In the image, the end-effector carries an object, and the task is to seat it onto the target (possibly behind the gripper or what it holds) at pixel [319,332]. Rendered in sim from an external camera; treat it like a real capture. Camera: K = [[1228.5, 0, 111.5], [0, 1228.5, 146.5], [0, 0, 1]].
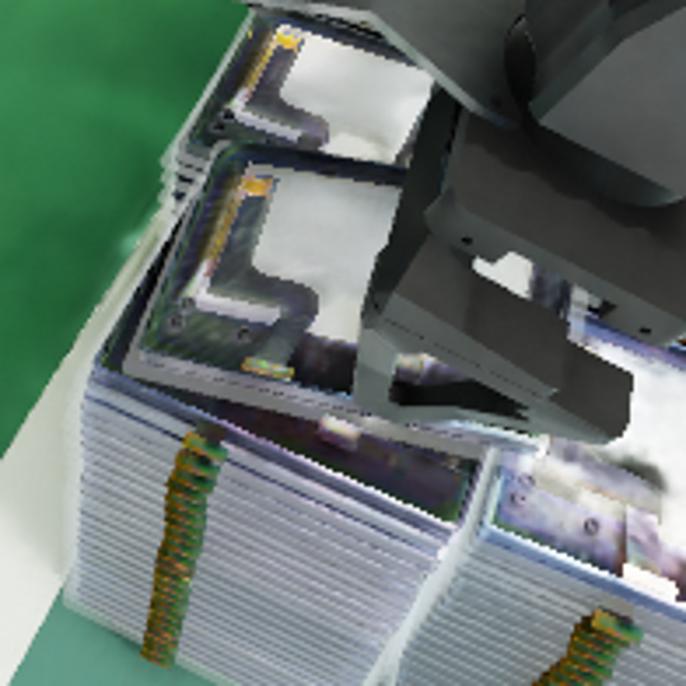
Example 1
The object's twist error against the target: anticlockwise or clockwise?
The twist error is anticlockwise.

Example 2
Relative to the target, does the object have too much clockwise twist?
No.

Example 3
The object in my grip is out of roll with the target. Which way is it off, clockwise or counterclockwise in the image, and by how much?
Counterclockwise, by 6°.

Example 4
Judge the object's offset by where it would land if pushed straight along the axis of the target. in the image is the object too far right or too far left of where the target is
too far right

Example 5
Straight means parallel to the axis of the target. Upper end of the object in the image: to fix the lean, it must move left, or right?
right

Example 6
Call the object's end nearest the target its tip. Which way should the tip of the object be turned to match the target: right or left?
Left

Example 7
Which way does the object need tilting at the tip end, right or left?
Left

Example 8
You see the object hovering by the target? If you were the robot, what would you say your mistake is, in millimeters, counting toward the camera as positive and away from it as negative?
-9.4 mm

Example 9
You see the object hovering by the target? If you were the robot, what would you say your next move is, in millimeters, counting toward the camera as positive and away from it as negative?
+9.4 mm

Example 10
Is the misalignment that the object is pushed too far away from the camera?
Yes
